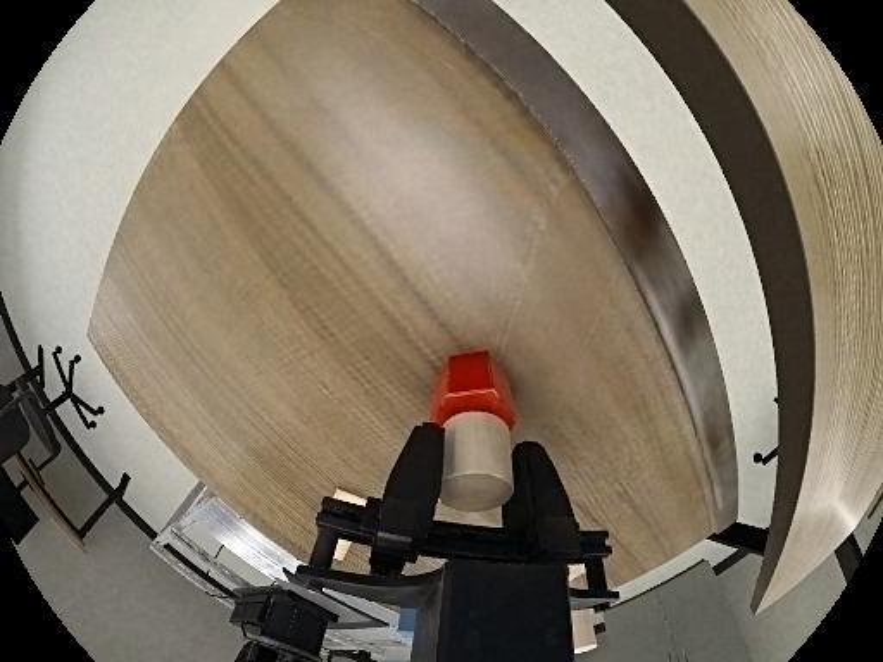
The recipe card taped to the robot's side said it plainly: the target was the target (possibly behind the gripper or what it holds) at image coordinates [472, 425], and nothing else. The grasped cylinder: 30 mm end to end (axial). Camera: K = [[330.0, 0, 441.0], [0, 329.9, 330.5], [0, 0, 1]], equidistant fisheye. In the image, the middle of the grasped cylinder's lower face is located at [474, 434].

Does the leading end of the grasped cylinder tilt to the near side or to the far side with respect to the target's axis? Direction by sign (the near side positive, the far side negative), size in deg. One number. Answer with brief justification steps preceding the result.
If it were straight, the grasped cylinder would be seen about 39° from end-on
It's seen about 49° from end-on
Its back end leans 49 - 39 = 10° to the far side, so its leading end points to the near side
Answer: +10

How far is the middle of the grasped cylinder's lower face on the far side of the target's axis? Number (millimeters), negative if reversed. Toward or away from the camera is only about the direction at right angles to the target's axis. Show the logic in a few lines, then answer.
Leading end at [474, 434], target at [472, 425]
Gap along the axis ≈ 11.9 mm
Pushed straight on, it lands at [474, 418]
Its miss has a component of 7.0 px to the near side
Scale that way ≈ 1.72 px/mm
Offset = 7.0 / 1.72 = 4.1 mm
Answer: -4.1
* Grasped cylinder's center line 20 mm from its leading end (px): [474, 472]
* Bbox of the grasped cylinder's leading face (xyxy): [440, 410, 508, 455]
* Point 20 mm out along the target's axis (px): [473, 454]
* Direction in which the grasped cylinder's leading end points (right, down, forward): [0.08, -0.51, 0.85]
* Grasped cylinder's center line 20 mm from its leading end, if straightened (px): [475, 467]
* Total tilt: 10°
